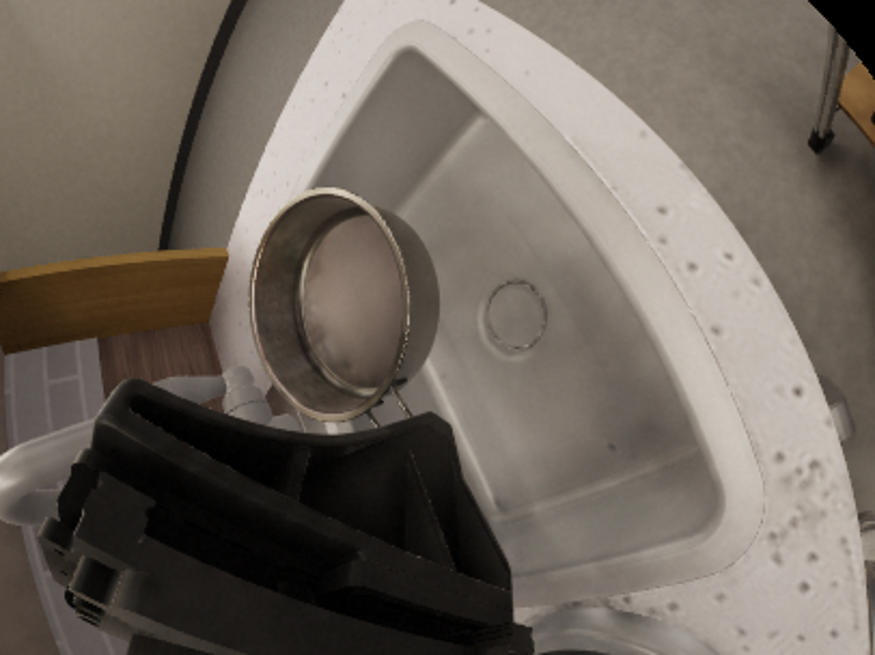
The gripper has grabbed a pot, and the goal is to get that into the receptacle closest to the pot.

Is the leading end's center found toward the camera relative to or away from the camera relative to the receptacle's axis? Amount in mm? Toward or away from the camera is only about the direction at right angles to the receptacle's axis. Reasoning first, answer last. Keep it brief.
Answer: Leading end at [361, 303], receptacle at [416, 318]
Gap along the axis ≈ 9.3 mm
Pushed straight in, it lands at [376, 302]
Its miss has a component of 39.1 px away from the camera
Scale that way ≈ 1.48 px/mm
Offset = 39.1 / 1.48 = 26.4 mm
Answer: away, 26.4 mm

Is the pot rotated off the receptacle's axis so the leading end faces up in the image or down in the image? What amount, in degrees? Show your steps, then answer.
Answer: Leading end at [361, 303]
20 mm back along its center line: [328, 305]
If it were straight, that would be at [323, 304]
The difference has a component of 1.0 px down in the image
At about 2.32 px/mm, that's 1.0 / 2.32 = 0.4 mm
Its back end leans asin(0.4 / 20) = 1° that way, so its leading end points up in the image
Answer: up, 1 degree

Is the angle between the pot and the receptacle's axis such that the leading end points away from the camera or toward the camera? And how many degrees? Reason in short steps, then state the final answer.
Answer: If it were straight, the pot would be seen about 53° from end-on
It's seen about 43° from end-on
Its back end leans 53 - 43 = 10° toward the camera, so its leading end points away from the camera
Answer: away, 10 degrees
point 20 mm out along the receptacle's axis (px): [380, 320]
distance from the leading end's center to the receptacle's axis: 27.5 mm
